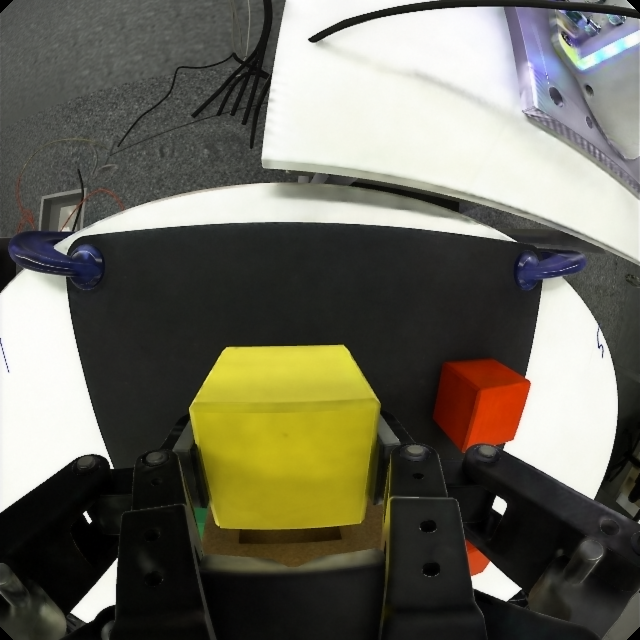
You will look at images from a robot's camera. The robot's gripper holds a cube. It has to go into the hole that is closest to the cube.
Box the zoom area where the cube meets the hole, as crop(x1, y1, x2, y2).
crop(120, 300, 460, 640)
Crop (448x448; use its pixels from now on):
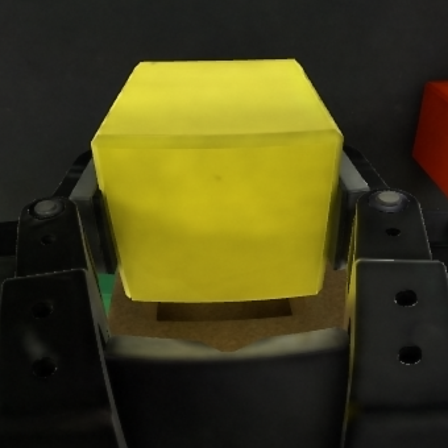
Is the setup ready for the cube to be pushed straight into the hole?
Not yet. Shift the cube 14 mm further from the camera. Then push it straight in.
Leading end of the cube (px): (222, 242)
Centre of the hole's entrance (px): (221, 262)
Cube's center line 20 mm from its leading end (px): (218, 189)
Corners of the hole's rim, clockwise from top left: (154, 217), (282, 213), (308, 313), (140, 320)
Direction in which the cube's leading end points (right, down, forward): [-0.01, 0.97, 0.22]
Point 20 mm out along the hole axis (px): (219, 223)
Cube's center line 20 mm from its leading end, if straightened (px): (220, 190)
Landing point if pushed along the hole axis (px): (224, 292)
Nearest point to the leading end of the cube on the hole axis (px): (218, 211)
